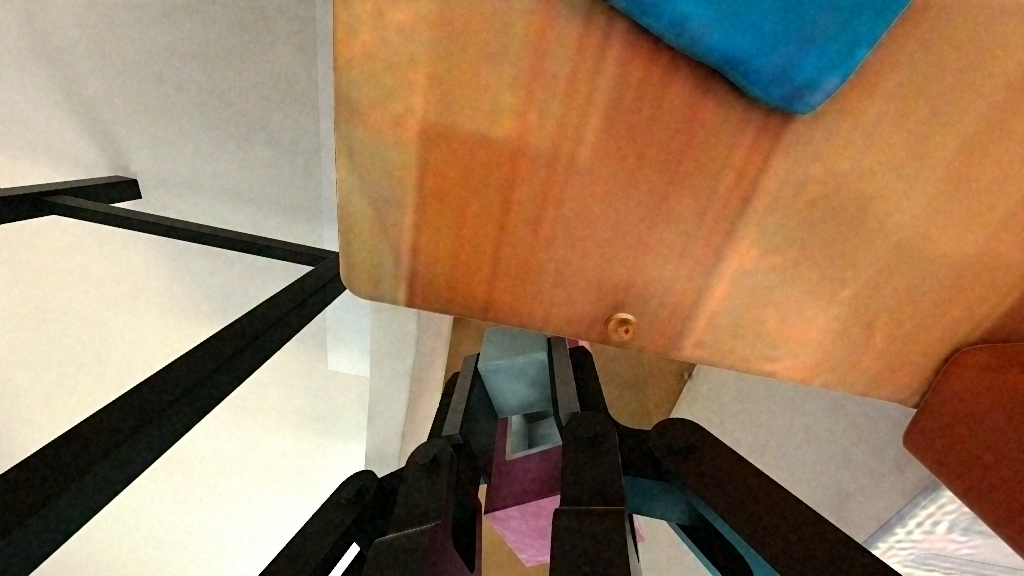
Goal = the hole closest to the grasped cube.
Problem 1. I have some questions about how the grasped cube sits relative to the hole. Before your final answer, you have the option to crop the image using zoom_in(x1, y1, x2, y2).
zoom_in(440, 320, 650, 530)
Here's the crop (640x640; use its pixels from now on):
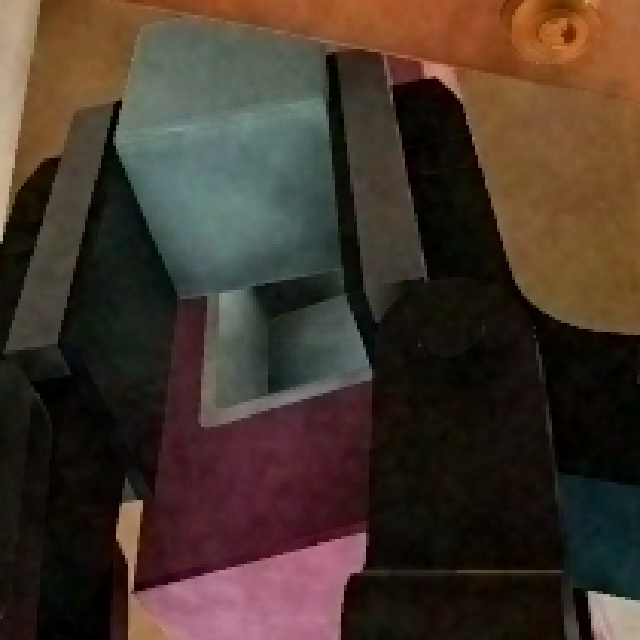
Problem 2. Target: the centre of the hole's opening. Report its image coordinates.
(313,291)
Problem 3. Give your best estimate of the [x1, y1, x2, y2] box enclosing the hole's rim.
[214, 186, 426, 412]
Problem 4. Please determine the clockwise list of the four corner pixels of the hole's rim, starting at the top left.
(223,246), (399,186), (426,347), (214,412)
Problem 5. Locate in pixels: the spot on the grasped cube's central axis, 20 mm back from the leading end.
(231,84)
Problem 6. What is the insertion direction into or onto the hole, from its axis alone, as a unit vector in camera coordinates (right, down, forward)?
[0.44, 0.82, 0.37]
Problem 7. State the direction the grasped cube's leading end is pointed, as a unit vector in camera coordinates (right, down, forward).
[0.29, 0.88, 0.39]
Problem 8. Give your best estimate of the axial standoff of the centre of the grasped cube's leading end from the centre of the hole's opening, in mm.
7.2 mm
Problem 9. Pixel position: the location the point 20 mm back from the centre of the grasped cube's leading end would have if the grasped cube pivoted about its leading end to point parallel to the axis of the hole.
(205,93)
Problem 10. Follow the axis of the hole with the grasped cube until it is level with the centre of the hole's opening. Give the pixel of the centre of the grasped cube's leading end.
(300,253)
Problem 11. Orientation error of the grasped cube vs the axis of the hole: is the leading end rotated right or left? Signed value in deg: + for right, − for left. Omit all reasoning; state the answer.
-9
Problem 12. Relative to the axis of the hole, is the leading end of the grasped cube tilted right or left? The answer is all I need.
Left
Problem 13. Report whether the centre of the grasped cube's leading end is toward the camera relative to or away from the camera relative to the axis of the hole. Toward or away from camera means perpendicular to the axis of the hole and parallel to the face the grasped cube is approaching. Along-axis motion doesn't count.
Away
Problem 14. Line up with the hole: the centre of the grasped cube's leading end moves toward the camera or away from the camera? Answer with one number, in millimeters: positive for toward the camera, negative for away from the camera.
6.8
